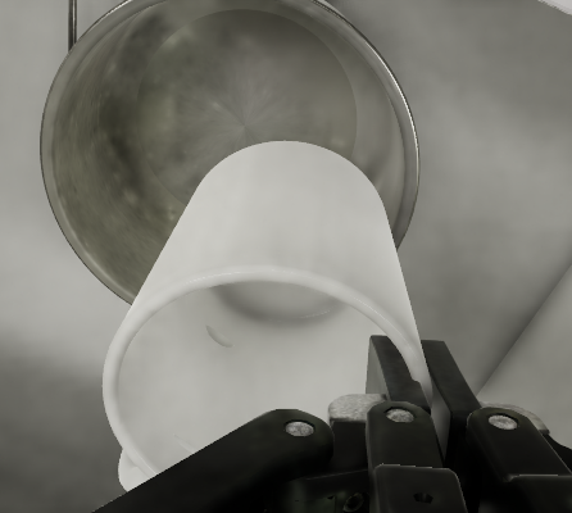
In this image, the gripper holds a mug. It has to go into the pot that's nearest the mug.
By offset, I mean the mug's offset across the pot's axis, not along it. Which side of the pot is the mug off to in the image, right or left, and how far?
Right, 23 mm

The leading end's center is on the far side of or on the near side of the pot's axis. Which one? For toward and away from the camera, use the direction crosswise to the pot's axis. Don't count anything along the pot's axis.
Far side

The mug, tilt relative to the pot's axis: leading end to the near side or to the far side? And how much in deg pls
1 degree to the near side

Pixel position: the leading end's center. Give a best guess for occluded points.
(286, 236)

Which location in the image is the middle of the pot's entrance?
(225, 180)

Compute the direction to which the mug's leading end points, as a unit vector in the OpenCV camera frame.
[0.10, -0.48, 0.87]

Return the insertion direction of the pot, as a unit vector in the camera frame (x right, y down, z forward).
[0.10, -0.47, 0.88]

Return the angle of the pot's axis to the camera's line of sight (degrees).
23

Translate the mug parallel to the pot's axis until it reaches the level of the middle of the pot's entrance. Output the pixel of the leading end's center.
(286, 230)

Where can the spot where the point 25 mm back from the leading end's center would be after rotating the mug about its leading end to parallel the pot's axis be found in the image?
(281, 274)

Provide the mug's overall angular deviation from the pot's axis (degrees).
1
